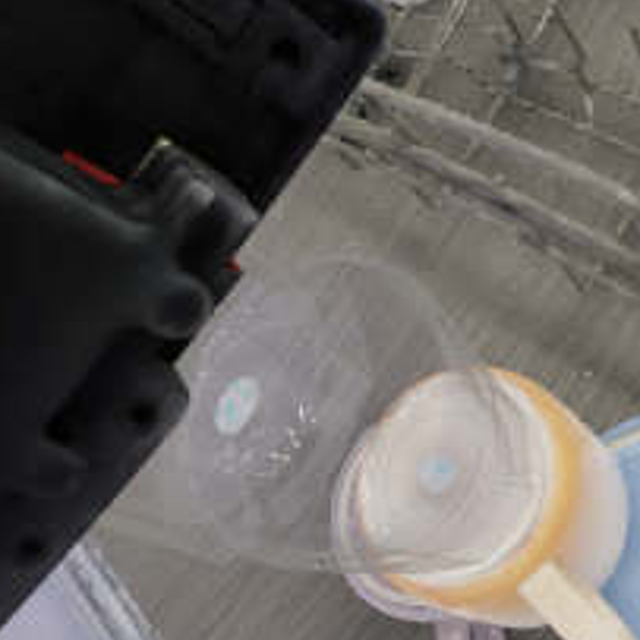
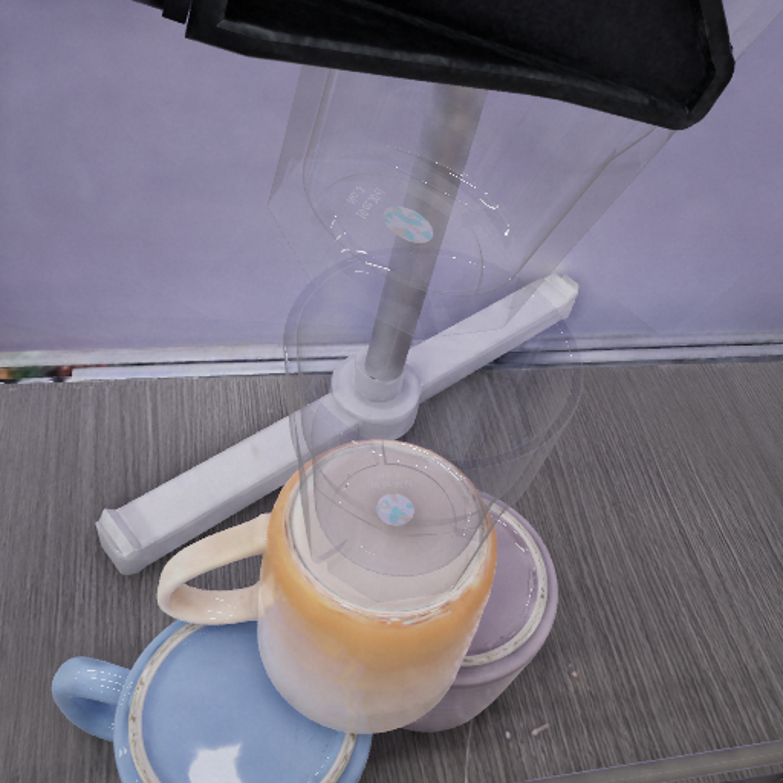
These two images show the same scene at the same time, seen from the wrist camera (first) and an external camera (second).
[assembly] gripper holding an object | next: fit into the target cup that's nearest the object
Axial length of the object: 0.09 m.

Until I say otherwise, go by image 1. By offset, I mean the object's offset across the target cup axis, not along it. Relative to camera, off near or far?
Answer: Near
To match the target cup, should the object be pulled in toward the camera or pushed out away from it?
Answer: Pushed out
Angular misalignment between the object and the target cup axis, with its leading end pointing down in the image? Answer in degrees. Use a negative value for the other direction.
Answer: 2.9
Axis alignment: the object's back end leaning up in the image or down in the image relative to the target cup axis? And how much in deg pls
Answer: Up, 2.9 degrees
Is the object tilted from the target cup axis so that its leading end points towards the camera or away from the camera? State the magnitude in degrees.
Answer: Towards, 15.0 degrees
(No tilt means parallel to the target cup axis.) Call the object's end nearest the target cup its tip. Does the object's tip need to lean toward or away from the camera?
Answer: It needs to lean away from the camera.
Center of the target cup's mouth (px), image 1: (308, 404)
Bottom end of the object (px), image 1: (255, 415)
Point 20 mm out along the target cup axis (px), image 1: (264, 381)
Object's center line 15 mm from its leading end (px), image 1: (204, 387)
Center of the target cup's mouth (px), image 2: (435, 345)
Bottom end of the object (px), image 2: (399, 242)
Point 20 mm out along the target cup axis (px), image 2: (448, 292)
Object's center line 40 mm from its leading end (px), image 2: (471, 102)
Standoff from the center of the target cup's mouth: 32.6 mm
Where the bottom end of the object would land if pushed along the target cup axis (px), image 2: (382, 333)
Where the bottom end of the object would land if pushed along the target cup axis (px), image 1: (330, 451)
